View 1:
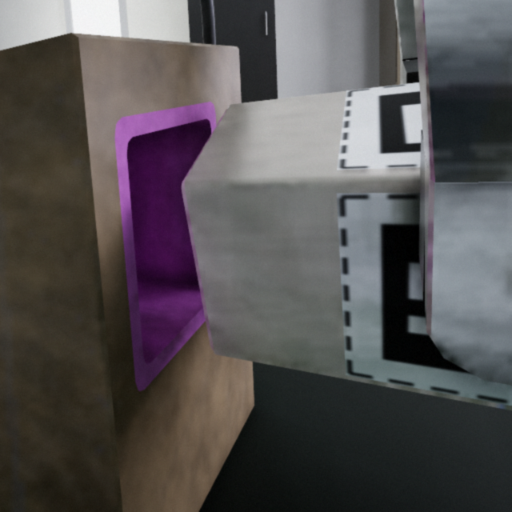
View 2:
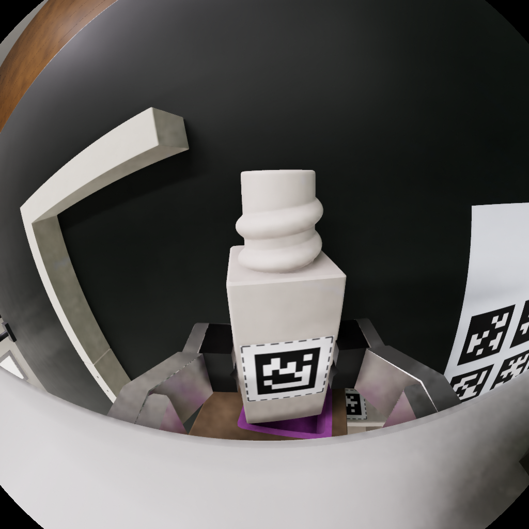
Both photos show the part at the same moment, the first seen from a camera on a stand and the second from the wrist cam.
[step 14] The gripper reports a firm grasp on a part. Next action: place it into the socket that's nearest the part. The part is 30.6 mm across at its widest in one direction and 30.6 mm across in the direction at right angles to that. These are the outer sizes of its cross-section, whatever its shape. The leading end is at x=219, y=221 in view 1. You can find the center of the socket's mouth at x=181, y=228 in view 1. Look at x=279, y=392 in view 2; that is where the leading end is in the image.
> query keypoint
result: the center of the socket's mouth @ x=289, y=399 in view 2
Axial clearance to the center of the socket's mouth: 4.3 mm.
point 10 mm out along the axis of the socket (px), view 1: x=248, y=232
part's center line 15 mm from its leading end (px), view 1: x=330, y=224
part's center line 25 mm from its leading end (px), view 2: x=279, y=352
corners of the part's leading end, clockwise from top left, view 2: x=243, y=371, x=305, y=365, x=321, y=414, x=246, y=424
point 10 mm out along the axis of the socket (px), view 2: x=292, y=386
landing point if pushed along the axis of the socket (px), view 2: x=278, y=398
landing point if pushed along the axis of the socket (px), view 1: x=192, y=220

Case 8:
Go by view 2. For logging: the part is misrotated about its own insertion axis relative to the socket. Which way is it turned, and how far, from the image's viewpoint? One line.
counterclockwise 17 degrees

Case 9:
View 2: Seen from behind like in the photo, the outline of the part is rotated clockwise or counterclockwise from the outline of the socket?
counterclockwise

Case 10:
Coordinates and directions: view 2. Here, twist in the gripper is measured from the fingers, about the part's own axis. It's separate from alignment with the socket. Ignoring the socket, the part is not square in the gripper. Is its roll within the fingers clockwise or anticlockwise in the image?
Anticlockwise

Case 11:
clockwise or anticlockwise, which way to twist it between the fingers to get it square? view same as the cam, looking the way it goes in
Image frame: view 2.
clockwise

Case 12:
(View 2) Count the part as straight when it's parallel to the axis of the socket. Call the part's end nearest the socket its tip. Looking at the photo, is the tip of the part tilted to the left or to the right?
To the right.

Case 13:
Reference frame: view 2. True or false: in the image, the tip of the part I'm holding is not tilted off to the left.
True

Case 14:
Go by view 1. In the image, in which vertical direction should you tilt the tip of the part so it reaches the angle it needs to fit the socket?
Up

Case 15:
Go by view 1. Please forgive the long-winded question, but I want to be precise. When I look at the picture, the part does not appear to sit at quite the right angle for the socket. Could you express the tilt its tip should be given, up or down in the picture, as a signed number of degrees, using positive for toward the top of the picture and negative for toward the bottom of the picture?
+2°
